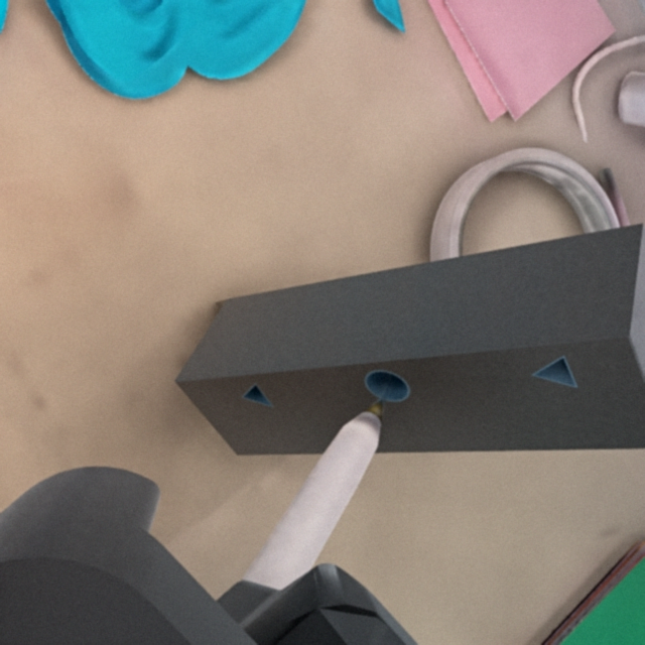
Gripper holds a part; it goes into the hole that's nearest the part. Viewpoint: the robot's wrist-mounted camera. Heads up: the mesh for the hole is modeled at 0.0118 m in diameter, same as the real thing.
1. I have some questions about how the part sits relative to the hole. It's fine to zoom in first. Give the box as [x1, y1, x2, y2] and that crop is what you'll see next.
[230, 360, 460, 590]
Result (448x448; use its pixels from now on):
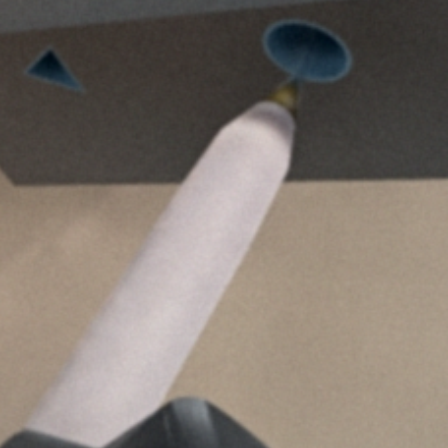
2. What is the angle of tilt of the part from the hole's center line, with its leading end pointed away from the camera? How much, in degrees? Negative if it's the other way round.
11
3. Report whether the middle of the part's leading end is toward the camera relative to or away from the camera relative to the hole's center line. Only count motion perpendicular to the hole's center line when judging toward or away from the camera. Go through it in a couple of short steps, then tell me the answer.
Leading end at (299, 75), hole at (306, 51)
Gap along the axis ≈ 7.5 mm
Pushed straight in, it lands at (315, 34)
Its miss has a component of 18.9 px toward the camera
Scale that way ≈ 4.36 px/mm
Offset = 18.9 / 4.36 = 4.3 mm
Answer: toward
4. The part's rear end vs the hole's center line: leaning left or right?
left
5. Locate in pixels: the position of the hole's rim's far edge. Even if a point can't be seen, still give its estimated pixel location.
(297, 74)
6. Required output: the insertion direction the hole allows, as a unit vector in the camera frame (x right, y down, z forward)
[0.35, -0.69, 0.64]
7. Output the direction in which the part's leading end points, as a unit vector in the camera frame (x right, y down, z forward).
[0.42, -0.50, 0.76]
